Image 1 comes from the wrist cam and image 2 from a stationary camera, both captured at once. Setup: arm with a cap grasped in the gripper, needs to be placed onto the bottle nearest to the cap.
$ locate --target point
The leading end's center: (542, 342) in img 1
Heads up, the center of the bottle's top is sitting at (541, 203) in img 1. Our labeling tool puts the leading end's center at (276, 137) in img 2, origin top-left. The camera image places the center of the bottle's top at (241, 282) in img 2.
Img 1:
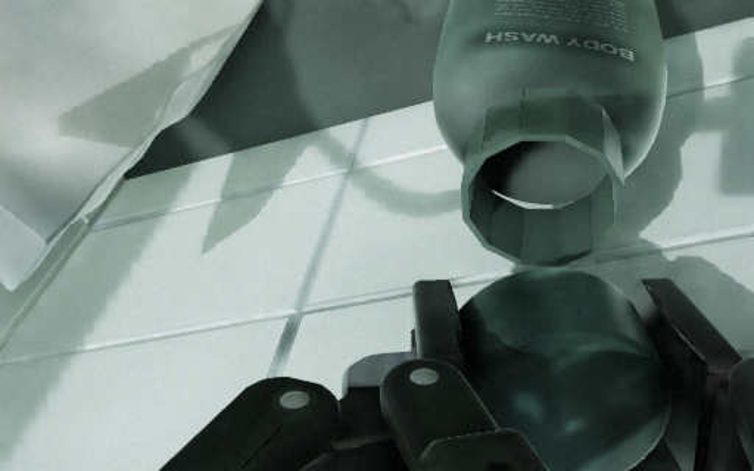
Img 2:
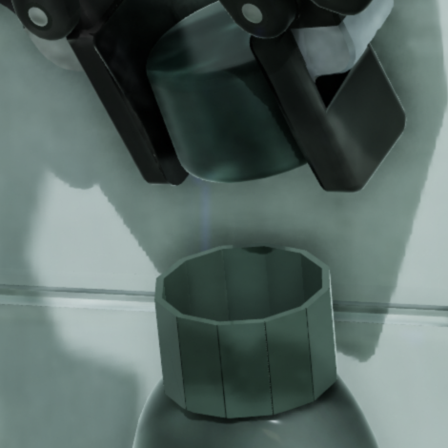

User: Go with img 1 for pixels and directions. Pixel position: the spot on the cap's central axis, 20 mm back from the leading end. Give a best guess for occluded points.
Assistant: (562, 408)
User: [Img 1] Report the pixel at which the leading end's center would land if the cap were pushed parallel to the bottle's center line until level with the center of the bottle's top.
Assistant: (543, 272)
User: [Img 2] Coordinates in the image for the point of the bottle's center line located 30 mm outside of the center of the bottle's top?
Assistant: (226, 135)
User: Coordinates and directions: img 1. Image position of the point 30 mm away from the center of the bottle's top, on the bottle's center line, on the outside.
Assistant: (538, 300)
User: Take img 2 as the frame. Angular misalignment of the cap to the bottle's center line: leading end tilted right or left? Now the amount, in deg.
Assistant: right, 14°
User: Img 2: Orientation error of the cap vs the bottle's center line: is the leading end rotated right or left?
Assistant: right
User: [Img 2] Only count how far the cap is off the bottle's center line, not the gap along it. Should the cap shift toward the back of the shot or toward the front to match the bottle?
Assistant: Toward the front
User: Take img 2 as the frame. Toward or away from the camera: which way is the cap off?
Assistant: Away from the camera
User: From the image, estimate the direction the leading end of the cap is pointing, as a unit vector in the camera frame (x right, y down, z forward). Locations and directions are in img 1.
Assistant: [-0.01, -0.46, 0.89]
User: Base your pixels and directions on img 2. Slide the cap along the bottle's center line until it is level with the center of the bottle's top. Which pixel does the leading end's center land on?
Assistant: (286, 241)
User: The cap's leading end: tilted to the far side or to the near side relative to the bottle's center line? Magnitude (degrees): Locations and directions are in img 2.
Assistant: far side, 1°
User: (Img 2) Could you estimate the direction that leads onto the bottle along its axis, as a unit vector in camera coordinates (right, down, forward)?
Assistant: [0.12, 0.90, 0.42]
